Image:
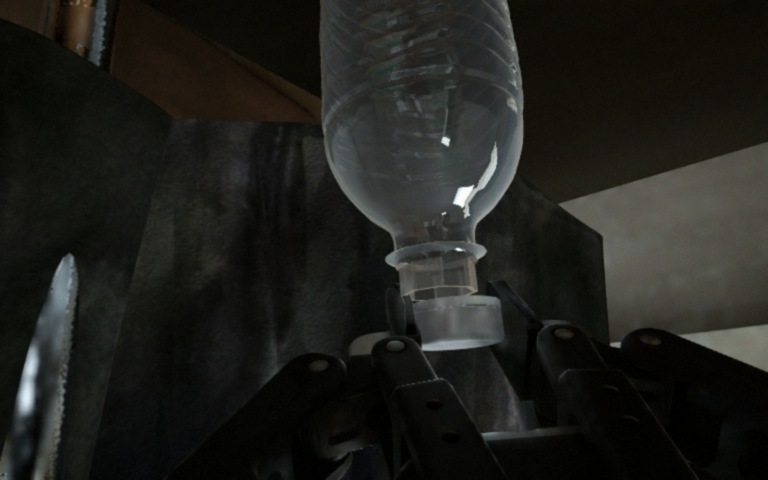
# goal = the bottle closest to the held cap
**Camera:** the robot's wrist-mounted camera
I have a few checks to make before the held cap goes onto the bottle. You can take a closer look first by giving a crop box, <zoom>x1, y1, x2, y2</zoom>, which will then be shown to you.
<zoom>350, 200, 540, 390</zoom>
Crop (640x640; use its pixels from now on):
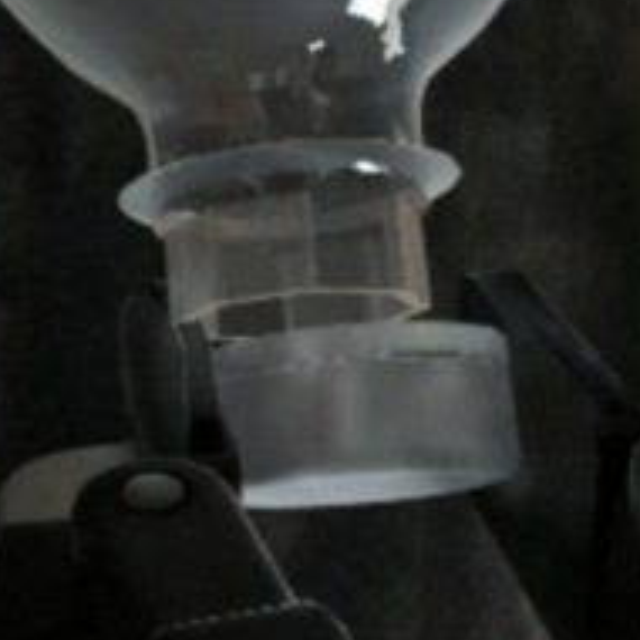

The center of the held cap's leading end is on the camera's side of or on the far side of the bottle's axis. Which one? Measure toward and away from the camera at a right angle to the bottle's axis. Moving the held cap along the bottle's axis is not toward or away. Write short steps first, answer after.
Leading end at (344, 353), bottle at (302, 316)
Gap along the axis ≈ 3.2 mm
Pushed straight on, it lands at (341, 319)
Its miss has a component of 5.9 px away from the camera
Scale that way ≈ 2.16 px/mm
Offset = 5.9 / 2.16 = 2.7 mm
Answer: Far side

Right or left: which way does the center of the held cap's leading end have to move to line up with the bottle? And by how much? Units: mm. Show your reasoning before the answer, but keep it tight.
Leading end at (344, 353), bottle at (302, 316)
Gap along the axis ≈ 3.2 mm
Pushed straight on, it lands at (341, 319)
Its miss has a component of 38.5 px right
Scale that way ≈ 11.11 px/mm
Offset = 38.5 / 11.11 = 3.5 mm
Answer: Left, 3.5 mm
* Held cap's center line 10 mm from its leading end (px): (357, 465)
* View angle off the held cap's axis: 80°
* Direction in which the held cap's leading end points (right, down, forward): [-0.07, -0.95, 0.31]
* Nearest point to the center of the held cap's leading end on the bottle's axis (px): (305, 351)
